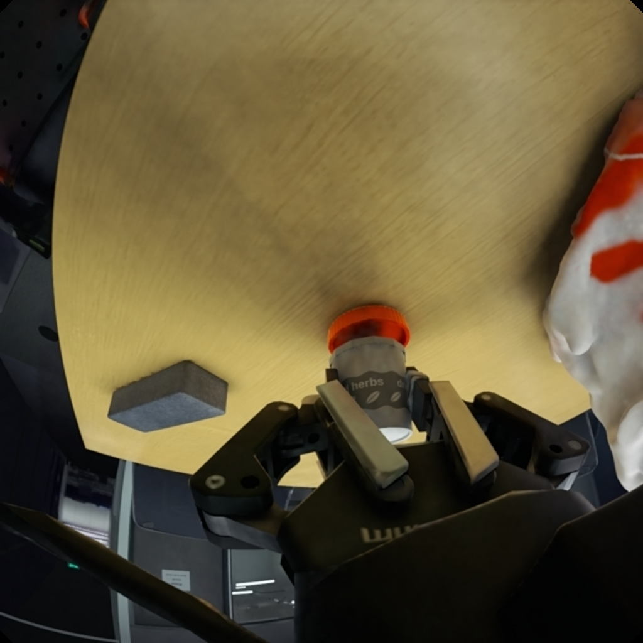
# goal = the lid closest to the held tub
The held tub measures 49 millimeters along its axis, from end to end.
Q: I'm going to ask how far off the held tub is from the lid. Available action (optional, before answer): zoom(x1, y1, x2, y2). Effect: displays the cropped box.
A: zoom(290, 270, 460, 440)
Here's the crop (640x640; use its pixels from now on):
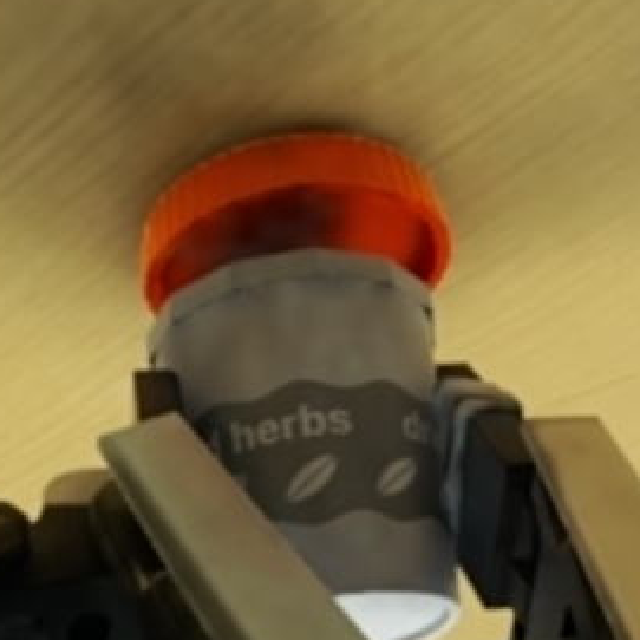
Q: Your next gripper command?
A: Move the held tub 2.8 mm right and 3.0 mm away from the camera. Then push it straight in.
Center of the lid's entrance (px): [299, 278]
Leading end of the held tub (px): [291, 331]
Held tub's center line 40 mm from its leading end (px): [323, 572]
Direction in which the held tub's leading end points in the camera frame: [-0.04, -0.79, 0.61]
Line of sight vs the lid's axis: 58°
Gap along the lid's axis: 11.3 mm
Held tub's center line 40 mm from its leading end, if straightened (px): [329, 571]
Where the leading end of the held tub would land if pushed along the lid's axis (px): [281, 271]
